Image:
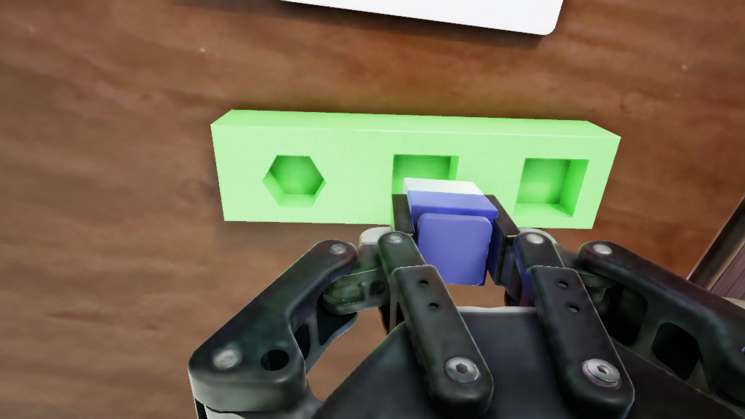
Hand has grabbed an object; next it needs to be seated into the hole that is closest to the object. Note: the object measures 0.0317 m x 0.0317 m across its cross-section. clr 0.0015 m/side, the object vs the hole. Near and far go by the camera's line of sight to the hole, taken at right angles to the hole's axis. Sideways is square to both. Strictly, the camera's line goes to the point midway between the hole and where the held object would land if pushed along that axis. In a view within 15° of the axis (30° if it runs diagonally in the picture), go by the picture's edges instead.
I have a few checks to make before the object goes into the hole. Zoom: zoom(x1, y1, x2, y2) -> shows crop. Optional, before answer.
zoom(310, 100, 520, 310)
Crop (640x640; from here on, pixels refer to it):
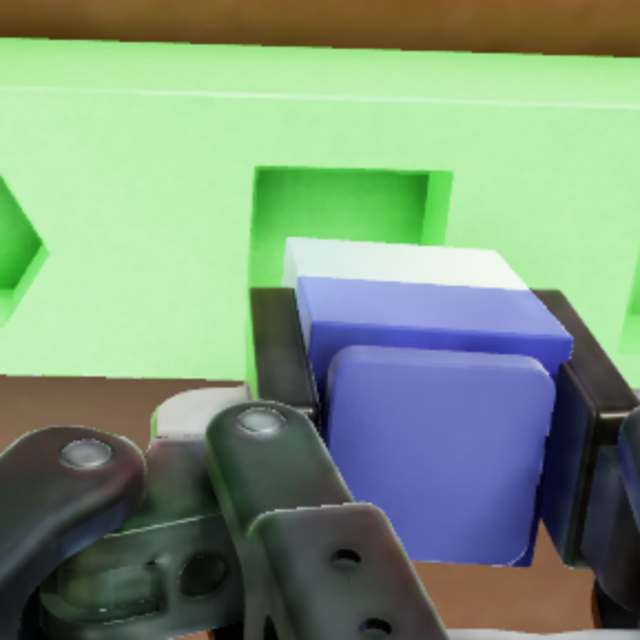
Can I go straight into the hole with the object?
Not yet. Tilt the object's back end 6° away from the camera, pivoting on its leading end. Then slide it straight in.
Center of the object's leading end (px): [378, 342]
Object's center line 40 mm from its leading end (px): [427, 453]
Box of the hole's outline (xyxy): [243, 165, 454, 349]
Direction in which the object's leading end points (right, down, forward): [0.00, -0.34, 0.94]
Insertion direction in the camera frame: [-0.02, -0.44, 0.90]
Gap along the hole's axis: 32.5 mm
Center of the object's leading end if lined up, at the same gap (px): [373, 342]
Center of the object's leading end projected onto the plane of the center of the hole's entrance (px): [349, 260]
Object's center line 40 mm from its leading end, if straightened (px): [429, 485]
